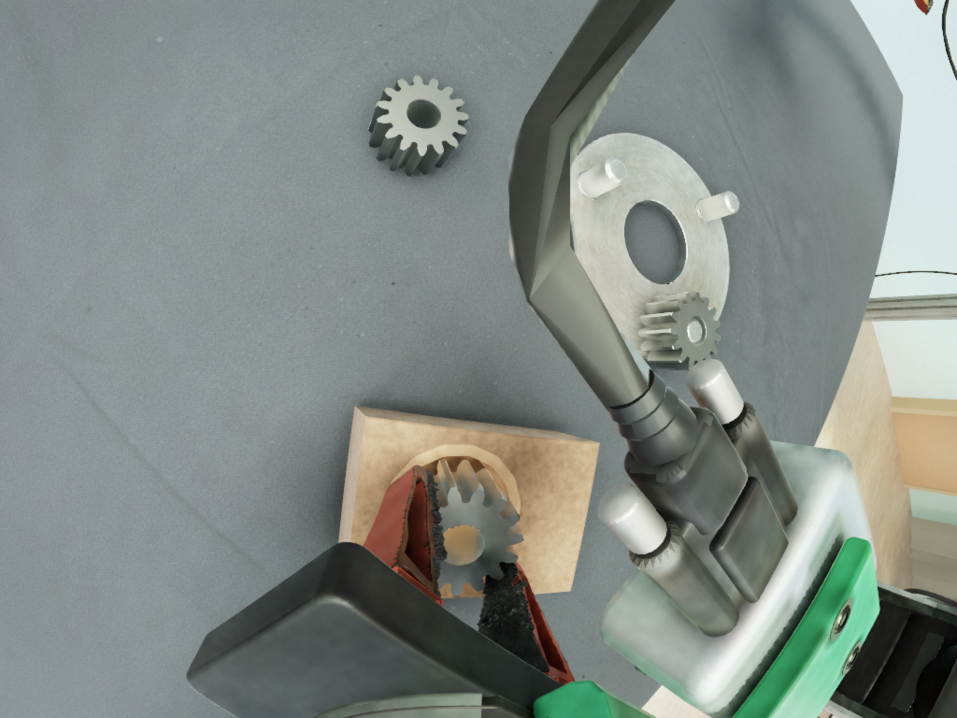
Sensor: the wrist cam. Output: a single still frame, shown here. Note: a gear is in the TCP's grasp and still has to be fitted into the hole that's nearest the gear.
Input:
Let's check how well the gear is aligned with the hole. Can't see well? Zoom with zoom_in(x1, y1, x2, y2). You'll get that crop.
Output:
zoom_in(320, 330, 590, 600)
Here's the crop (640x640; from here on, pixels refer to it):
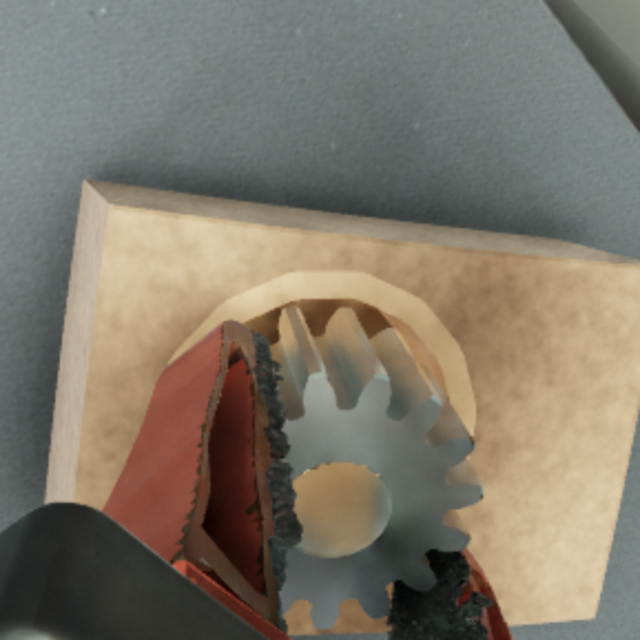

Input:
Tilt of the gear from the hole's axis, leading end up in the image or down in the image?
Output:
Up

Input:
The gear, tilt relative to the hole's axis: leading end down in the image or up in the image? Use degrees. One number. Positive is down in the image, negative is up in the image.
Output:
-9

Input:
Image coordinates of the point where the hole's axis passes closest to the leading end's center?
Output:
[329, 448]

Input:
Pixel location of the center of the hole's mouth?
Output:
[318, 438]

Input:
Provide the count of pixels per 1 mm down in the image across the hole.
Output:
5.7

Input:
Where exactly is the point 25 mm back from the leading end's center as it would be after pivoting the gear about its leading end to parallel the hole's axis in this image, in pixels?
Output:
[362, 482]

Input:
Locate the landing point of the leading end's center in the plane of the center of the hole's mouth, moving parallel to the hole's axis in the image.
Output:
[297, 417]

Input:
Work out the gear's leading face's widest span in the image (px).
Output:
266 px

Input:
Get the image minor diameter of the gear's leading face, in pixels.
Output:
231 px

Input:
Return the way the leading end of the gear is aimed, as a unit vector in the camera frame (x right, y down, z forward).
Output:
[-0.21, -0.15, 0.97]

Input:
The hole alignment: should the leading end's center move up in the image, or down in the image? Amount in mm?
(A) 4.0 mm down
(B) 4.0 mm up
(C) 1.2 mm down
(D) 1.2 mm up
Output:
A

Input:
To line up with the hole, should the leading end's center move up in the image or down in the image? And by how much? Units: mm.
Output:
Down, 4.0 mm

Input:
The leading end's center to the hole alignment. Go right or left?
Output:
Right

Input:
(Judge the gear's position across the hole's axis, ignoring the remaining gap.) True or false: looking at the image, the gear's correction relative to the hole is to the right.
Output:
True

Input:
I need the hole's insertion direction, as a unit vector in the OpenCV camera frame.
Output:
[-0.36, 0.00, 0.93]

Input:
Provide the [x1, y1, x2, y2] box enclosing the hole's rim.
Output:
[177, 298, 452, 567]

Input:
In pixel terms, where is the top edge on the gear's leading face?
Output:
[308, 303]

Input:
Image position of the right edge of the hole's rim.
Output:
[452, 421]

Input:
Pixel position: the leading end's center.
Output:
[307, 427]
